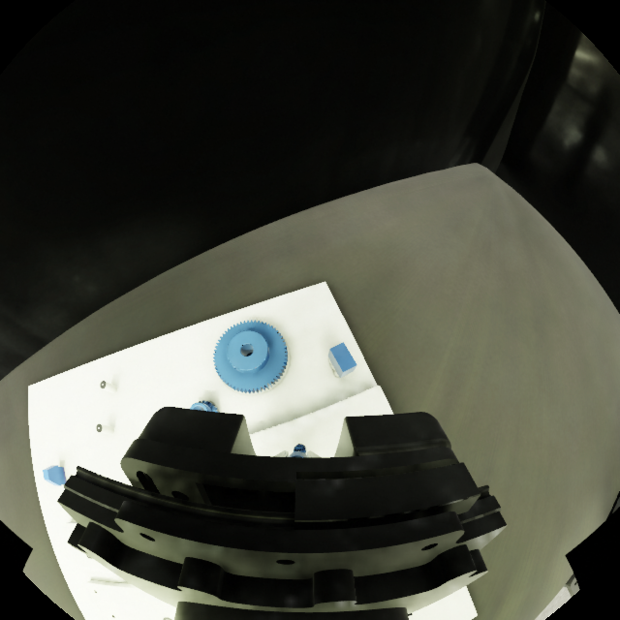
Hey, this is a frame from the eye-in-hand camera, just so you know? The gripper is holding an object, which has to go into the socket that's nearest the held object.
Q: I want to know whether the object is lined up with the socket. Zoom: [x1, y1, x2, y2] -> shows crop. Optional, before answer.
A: [250, 400, 350, 500]
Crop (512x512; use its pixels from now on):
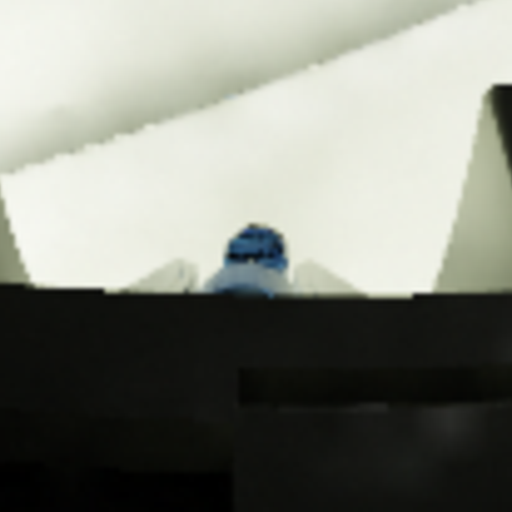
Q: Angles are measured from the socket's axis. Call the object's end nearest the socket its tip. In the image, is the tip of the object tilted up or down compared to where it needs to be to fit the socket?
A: up
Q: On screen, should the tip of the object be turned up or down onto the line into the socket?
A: down
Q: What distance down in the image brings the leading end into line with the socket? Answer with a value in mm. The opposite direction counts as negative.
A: 0
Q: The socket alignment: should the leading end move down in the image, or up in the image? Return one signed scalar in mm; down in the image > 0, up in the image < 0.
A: 0
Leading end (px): [256, 254]
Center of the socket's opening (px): [257, 254]
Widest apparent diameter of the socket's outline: 65 px
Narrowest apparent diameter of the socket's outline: 61 px
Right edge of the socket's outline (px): [289, 255]
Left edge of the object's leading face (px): [224, 254]
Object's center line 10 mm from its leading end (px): [252, 280]
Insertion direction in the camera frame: [-0.02, 0.49, 0.87]
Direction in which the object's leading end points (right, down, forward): [0.01, 0.18, 0.98]
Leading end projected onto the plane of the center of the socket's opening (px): [257, 253]
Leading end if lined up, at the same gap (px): [256, 256]
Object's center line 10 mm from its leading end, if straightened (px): [255, 255]
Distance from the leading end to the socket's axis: 0 mm
